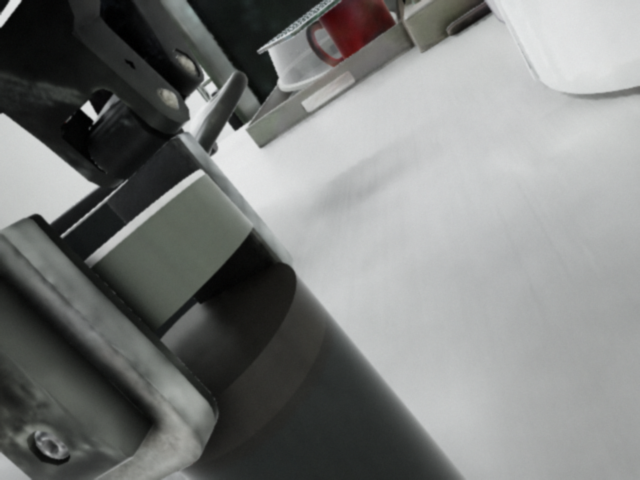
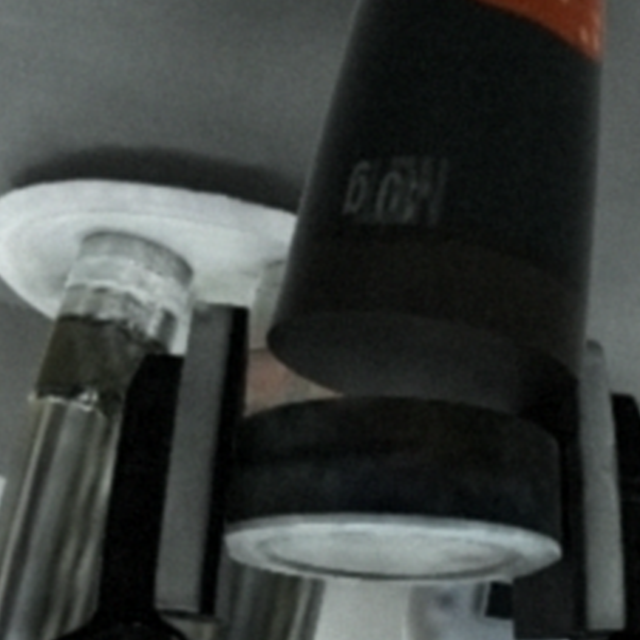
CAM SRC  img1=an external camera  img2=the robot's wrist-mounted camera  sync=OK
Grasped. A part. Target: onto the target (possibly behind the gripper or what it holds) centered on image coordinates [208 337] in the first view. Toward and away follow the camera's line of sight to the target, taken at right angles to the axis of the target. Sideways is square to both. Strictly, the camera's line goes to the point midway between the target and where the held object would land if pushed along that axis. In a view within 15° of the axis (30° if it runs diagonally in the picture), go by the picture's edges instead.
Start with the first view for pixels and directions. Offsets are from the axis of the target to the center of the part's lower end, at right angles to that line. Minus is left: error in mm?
-0.8 mm
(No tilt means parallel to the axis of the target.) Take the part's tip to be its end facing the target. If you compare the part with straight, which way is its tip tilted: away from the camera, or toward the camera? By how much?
Toward the camera, 10 degrees
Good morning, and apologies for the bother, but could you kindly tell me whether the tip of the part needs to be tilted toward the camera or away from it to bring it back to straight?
Away
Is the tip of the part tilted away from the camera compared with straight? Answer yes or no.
no
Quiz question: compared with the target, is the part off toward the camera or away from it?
Toward it
